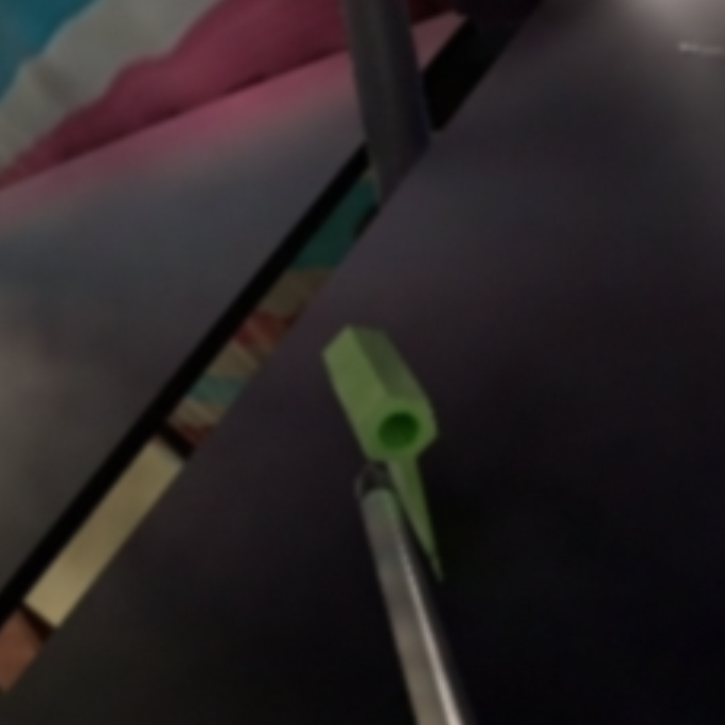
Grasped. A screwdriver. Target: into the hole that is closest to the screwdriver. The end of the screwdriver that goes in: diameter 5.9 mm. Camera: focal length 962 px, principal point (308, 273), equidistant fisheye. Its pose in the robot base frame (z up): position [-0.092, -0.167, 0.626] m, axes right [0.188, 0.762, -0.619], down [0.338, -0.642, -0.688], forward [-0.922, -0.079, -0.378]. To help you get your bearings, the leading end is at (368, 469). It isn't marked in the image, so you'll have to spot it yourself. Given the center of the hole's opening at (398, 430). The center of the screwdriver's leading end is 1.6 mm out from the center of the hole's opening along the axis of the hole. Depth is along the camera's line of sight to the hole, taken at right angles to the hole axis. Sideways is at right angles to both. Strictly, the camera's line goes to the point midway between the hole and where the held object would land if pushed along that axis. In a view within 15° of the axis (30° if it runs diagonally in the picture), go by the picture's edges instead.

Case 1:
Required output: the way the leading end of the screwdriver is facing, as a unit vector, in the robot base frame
[-0.97, -0.01, -0.23]

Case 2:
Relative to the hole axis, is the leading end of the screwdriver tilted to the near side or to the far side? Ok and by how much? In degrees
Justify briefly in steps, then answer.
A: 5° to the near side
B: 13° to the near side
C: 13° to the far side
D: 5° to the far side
If it were straight, the screwdriver would be seen about 35° from end-on
It's seen about 22° from end-on
Its tail end leans 35 - 22 = 13° to the near side, so its leading end points to the far side
Answer: C

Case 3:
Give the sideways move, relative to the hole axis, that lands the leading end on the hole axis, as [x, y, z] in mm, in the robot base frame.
[0.0, 8.2, 1.2]

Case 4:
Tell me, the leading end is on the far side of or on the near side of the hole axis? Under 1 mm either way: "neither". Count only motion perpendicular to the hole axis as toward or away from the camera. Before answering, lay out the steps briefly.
Leading end at (368, 469), hole at (398, 430)
Gap along the axis ≈ 1.6 mm
Pushed straight in, it lands at (366, 464)
Its miss has a component of 15.2 px to the far side
Scale that way ≈ 4.76 px/mm
Offset = 15.2 / 4.76 = 3.2 mm
Answer: far side

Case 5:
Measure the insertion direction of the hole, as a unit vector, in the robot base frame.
[-1.00, 0.00, 0.00]

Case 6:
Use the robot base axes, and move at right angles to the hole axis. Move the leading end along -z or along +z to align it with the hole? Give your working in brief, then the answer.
Move right ≈ 7.7 mm, along [0.00, 0.97, -0.24]
Move to the far side ≈ -3.2 mm, along [0.00, -0.24, -0.97]
z: 7.7 × -0.24 + -3.2 × -0.97 = 1.3 mm
Answer: +z

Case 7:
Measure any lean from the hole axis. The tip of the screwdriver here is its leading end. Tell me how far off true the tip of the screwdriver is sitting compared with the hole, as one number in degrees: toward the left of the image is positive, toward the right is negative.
-3°

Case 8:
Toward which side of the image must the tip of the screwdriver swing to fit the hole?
Left

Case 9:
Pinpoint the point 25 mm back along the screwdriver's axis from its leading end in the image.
(386, 530)

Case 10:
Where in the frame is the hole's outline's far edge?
(406, 446)

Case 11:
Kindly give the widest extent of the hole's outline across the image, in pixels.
43

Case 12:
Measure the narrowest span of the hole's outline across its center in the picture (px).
35

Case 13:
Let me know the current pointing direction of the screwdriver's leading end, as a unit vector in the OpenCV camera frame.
[-0.05, -0.17, 0.98]

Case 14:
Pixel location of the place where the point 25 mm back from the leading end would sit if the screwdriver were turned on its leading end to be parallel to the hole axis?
(408, 553)

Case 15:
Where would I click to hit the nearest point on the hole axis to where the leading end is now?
(401, 435)
